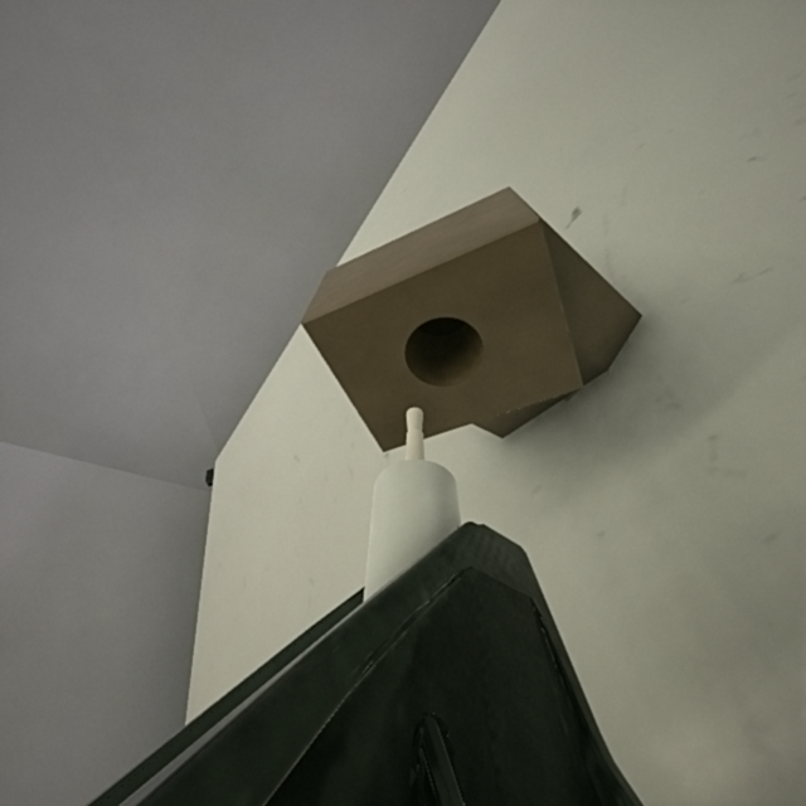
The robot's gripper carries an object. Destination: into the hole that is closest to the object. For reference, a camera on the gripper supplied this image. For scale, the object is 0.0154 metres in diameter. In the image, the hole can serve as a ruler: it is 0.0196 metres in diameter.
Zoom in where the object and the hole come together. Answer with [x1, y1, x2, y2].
[250, 220, 630, 600]
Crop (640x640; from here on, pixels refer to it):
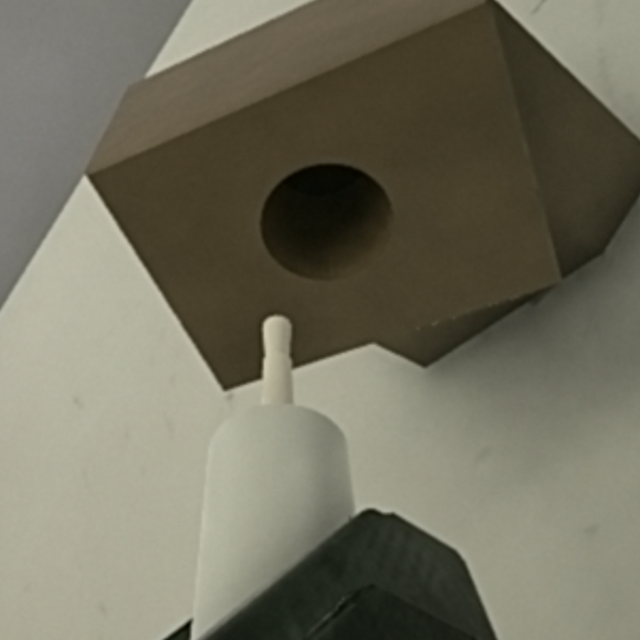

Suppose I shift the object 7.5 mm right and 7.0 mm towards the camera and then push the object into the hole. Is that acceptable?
Yes. It's already straight, so go ahead.

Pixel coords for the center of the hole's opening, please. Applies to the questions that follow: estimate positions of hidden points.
[326, 224]

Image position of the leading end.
[277, 322]

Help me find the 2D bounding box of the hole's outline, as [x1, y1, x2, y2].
[260, 163, 393, 280]

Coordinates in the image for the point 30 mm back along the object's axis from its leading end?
[279, 492]

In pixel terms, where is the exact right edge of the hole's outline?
[393, 222]

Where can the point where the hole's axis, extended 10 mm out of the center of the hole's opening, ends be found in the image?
[329, 260]

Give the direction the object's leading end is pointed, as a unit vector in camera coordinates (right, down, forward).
[0.01, -0.57, 0.82]

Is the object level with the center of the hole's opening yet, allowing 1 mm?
no

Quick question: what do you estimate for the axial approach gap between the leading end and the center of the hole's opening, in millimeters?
14.3 mm

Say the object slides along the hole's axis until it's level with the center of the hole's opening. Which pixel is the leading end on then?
[277, 266]

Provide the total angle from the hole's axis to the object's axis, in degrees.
1°
